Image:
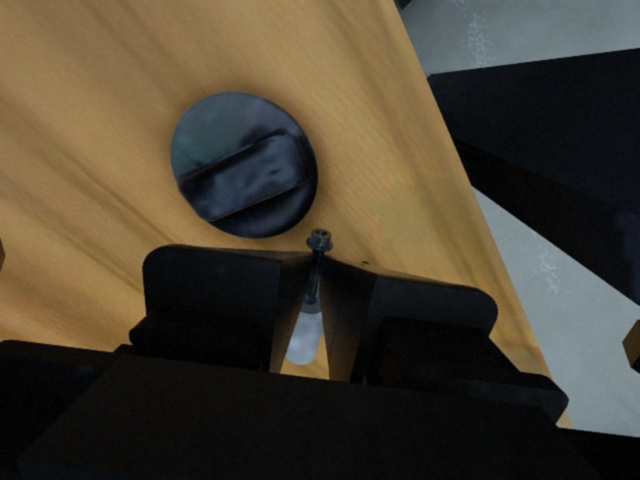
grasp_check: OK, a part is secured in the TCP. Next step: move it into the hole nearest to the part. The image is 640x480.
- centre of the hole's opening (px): (309, 299)
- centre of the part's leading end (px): (311, 293)
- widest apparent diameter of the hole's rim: 15 px
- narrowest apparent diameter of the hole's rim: 11 px
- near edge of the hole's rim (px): (308, 304)
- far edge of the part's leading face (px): (311, 289)
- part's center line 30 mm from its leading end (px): (319, 244)
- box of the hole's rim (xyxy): [302, 293, 316, 304]
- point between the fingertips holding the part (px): (317, 260)
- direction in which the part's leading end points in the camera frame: [-0.15, 0.87, 0.47]
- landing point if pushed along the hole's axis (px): (310, 296)
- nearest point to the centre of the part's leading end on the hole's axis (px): (310, 295)
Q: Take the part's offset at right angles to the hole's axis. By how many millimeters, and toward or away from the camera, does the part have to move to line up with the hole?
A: 1.9 mm toward the camera.
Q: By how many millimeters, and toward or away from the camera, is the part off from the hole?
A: 1.9 mm away from the camera.
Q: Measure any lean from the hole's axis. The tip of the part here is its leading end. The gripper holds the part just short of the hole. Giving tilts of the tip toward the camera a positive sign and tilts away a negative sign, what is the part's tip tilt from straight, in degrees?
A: +4°
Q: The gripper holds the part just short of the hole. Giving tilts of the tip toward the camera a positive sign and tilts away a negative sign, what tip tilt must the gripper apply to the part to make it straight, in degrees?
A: -4°
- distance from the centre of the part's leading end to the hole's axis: 0.0019 m
